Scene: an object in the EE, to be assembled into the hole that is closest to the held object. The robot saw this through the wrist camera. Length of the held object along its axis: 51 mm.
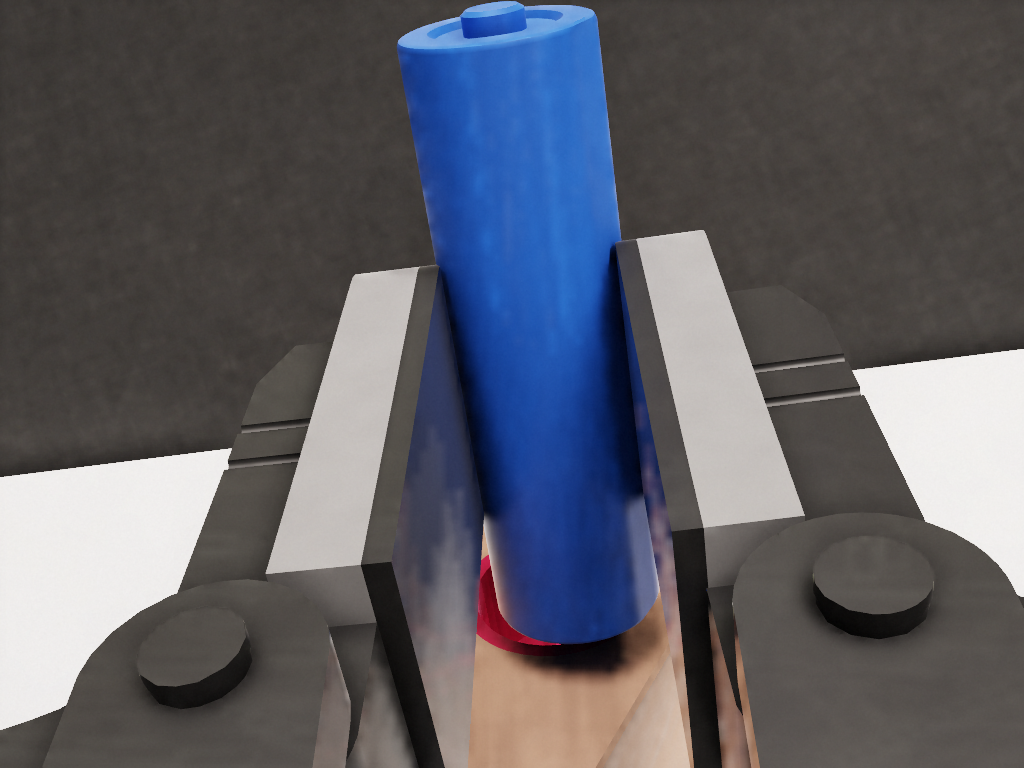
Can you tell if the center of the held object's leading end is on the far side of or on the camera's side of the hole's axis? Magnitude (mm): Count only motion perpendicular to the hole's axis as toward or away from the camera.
camera's side, 6.3 mm

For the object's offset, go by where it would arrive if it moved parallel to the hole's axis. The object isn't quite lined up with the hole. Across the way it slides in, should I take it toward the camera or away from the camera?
away

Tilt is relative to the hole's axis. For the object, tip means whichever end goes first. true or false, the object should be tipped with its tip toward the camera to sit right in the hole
false

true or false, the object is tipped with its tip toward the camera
true

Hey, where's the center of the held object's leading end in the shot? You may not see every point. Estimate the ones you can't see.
(579, 599)

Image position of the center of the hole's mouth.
(554, 589)

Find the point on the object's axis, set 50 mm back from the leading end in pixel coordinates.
(494, 20)

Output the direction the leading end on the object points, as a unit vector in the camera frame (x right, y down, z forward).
[0.14, 0.89, 0.43]

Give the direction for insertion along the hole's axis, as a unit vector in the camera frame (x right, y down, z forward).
[0.14, 0.84, 0.52]

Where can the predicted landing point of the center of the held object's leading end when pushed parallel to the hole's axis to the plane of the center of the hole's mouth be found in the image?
(583, 632)

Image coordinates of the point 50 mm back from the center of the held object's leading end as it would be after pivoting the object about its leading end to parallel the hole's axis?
(495, 36)
